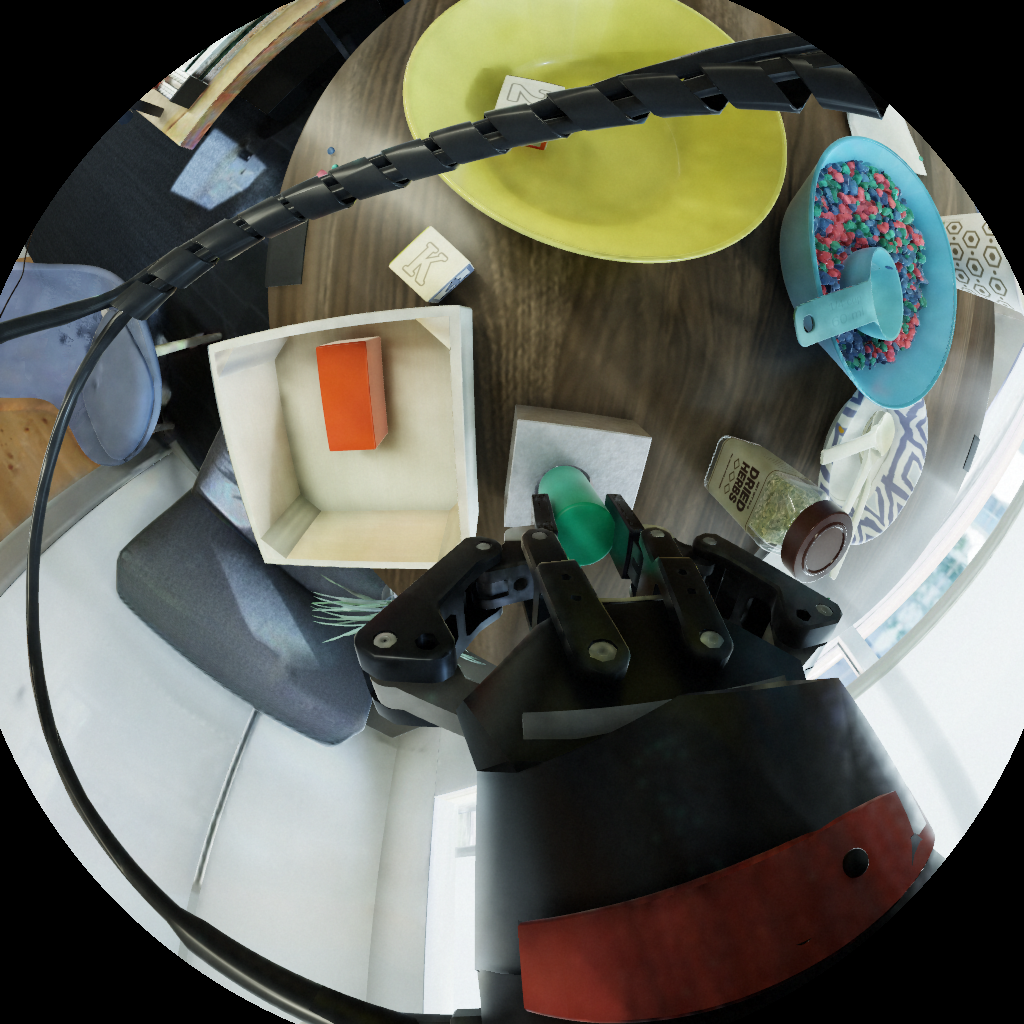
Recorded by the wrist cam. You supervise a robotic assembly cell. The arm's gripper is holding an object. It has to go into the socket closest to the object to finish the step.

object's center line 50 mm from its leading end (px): (577, 525)
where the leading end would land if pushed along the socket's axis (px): (563, 488)
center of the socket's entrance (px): (564, 492)
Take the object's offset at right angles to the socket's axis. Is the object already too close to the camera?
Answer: Yes
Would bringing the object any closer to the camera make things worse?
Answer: Yes
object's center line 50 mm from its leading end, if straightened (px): (579, 540)
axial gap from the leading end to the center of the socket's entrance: 2.4 mm
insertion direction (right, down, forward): [-0.02, -0.49, 0.87]
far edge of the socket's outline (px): (572, 517)
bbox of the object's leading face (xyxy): [538, 465, 589, 514]
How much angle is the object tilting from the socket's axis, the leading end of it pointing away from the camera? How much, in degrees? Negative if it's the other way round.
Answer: +8.5
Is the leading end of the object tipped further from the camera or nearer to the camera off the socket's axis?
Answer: further
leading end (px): (563, 490)
